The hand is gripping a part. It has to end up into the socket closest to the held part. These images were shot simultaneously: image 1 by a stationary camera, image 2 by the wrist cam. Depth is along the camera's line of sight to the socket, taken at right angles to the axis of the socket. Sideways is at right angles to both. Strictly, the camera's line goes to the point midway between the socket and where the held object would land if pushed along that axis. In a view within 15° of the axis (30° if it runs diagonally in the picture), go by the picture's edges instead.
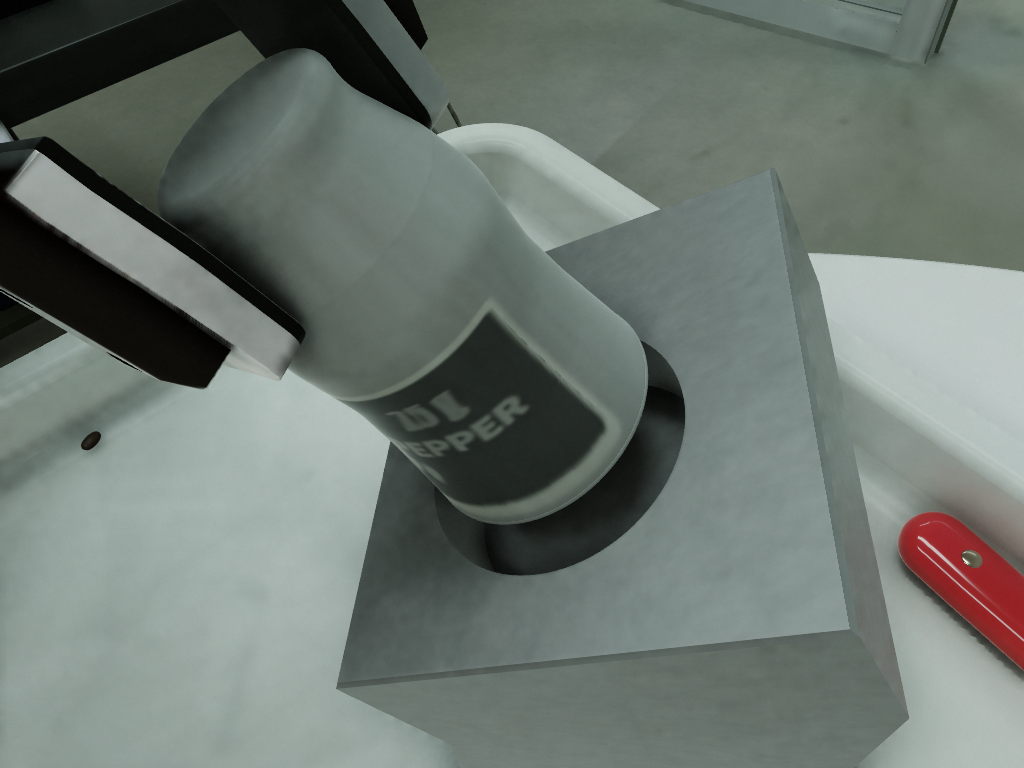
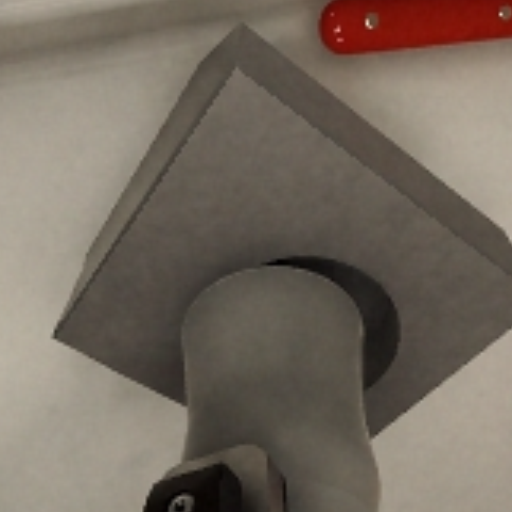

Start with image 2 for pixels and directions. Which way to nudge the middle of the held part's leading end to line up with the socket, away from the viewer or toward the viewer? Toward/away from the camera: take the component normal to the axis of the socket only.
away
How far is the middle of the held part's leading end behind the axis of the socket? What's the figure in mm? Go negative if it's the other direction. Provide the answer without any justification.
-2
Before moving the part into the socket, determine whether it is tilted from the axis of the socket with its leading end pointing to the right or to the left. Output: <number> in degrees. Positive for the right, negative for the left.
-1
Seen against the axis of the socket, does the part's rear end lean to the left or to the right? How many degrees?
right, 1°
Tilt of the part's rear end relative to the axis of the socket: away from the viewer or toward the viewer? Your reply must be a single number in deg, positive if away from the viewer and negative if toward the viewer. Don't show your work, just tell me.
4
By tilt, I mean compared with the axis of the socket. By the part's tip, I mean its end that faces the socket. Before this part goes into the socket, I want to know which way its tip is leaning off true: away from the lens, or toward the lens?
Toward the lens
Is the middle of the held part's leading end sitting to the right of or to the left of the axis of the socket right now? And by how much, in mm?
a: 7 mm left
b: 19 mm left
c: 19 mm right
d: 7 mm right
a
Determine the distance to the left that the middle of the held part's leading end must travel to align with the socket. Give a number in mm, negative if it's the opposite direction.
-7
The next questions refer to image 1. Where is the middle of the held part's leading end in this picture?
(533, 407)
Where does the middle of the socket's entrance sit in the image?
(550, 442)
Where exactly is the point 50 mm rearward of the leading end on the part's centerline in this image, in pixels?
(341, 230)
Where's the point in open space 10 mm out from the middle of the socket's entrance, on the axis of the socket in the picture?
(522, 411)
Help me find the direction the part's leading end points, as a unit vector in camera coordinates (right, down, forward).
[0.54, 0.51, 0.67]
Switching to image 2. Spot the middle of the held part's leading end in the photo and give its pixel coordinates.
(272, 340)
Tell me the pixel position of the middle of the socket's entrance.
(301, 341)
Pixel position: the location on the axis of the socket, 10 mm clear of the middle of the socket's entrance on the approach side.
(303, 367)
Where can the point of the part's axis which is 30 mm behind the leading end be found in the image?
(275, 437)
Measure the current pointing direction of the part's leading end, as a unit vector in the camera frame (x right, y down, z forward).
[0.01, -0.66, 0.75]
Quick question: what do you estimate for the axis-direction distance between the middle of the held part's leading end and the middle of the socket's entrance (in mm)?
2 mm
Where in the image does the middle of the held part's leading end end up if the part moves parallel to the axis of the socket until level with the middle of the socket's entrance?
(272, 334)
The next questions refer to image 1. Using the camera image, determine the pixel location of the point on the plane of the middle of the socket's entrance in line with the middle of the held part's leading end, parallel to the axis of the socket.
(539, 413)
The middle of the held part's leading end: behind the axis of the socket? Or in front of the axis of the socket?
behind
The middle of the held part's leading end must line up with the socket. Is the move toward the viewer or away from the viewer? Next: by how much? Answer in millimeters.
toward, 7 mm
